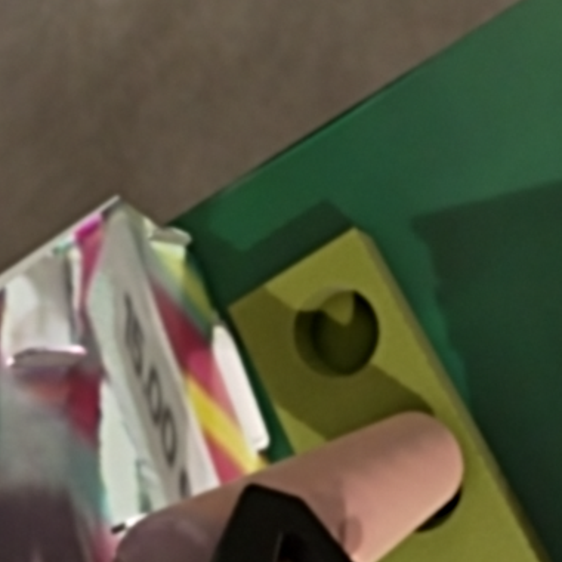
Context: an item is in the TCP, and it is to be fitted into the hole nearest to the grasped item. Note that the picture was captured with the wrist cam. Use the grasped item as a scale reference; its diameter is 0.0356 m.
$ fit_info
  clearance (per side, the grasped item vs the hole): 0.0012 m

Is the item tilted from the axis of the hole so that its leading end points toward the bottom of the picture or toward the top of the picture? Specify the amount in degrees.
3.5 degrees up
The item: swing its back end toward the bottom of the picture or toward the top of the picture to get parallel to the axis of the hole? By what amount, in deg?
3.5 degrees up
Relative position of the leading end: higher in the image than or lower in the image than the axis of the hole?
higher
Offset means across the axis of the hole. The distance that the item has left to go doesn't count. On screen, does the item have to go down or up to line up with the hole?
Down
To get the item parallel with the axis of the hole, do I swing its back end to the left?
no
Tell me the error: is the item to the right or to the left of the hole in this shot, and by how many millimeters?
To the right, 4 millimeters
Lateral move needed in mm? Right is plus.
-4 mm
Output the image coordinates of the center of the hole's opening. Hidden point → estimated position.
(412, 480)
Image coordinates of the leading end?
(417, 459)
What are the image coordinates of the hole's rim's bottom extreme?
(413, 532)
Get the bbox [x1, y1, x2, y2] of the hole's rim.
[365, 430, 461, 532]
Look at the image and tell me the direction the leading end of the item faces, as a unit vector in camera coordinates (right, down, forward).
[0.48, 0.06, 0.88]
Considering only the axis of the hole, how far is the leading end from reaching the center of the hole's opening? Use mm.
8 mm
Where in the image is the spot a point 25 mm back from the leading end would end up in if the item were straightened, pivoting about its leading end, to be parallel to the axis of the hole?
(402, 472)
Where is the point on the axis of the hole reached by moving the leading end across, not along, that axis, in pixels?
(407, 485)
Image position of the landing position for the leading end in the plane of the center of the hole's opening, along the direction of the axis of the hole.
(421, 455)
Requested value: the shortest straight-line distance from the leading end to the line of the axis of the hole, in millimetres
10
